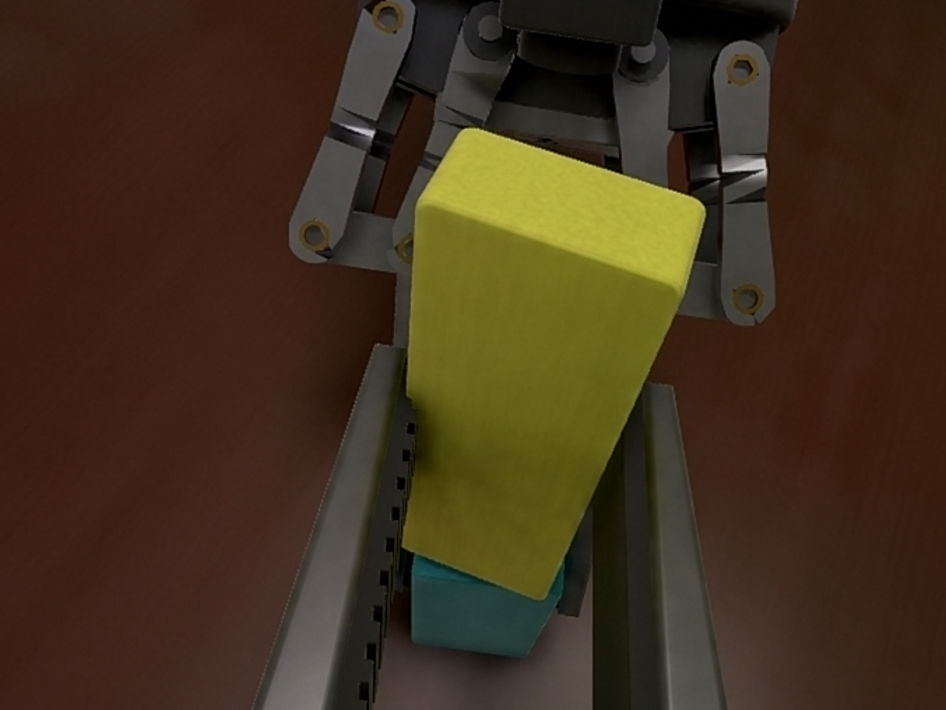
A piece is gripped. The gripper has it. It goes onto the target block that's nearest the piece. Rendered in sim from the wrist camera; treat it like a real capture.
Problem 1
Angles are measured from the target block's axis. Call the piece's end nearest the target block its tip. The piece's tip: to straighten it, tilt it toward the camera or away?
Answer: Away, by 6°.
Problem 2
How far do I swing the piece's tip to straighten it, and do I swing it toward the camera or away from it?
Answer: 6°, away from the camera
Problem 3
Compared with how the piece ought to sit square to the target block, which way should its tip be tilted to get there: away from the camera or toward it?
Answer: Away from the camera
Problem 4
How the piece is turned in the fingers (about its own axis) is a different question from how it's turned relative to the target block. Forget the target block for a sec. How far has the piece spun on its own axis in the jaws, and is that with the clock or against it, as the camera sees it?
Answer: 14 degrees with the clock
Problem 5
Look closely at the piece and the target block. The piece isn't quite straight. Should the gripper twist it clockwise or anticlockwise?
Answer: anticlockwise
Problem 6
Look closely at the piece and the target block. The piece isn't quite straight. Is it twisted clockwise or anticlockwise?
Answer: clockwise
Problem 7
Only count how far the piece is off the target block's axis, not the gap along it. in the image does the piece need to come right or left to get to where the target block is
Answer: right
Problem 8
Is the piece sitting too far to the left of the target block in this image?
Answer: Yes
